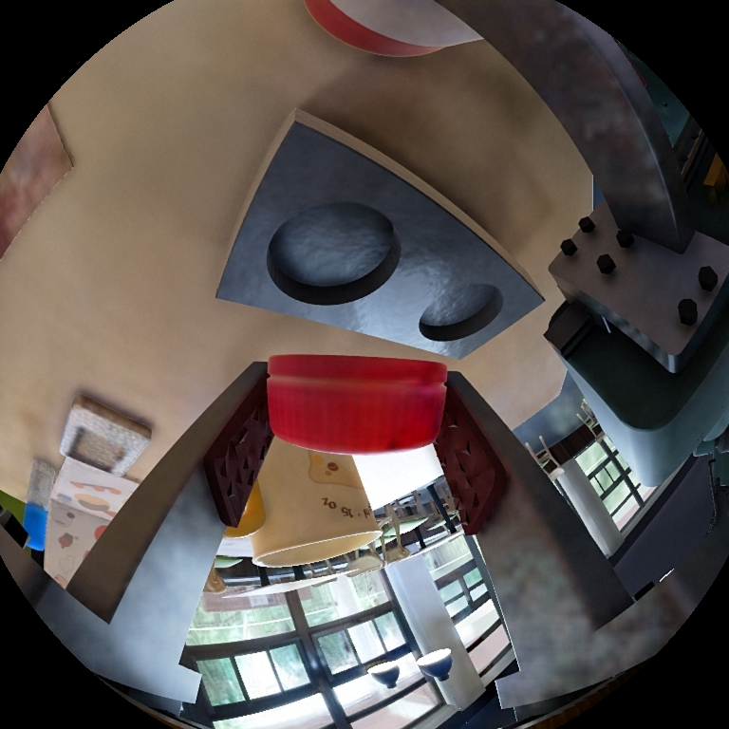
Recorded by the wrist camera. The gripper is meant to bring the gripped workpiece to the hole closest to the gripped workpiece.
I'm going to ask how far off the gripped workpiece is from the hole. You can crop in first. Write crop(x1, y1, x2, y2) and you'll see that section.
crop(100, 60, 460, 420)
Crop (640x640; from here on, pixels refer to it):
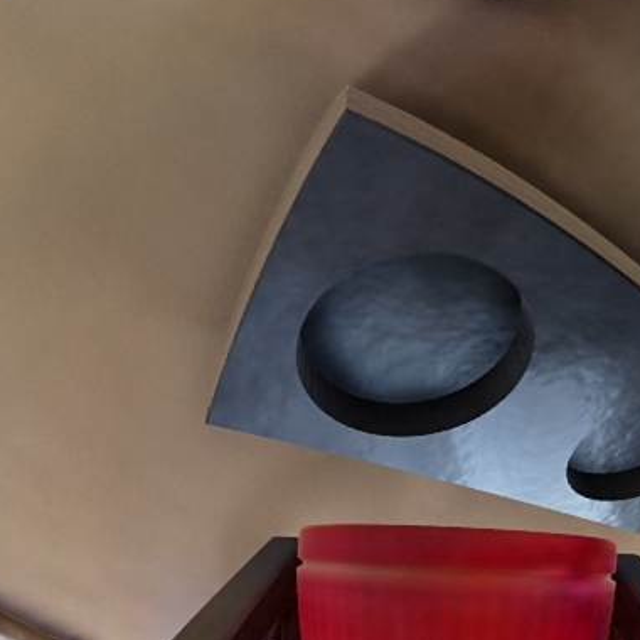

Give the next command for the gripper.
Swing the gripped workpiece's rear end 14° to the right and 26° nearer to the camera, pivoting on its leading end. Move the gripped workpiece 1 mm to the left and 2 mm further from the camera. Then push it straight in.
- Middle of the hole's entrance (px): x=417, y=357
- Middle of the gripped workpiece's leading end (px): x=458, y=536
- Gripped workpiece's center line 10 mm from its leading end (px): x=454, y=612
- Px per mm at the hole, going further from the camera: 4.1
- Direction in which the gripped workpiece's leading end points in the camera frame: [0.05, -1.00, 0.03]
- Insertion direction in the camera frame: [-0.18, -0.86, 0.47]
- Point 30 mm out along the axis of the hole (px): x=442, y=491
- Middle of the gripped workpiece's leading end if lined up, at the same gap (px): x=453, y=545
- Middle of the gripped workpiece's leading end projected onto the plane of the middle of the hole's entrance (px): x=420, y=347
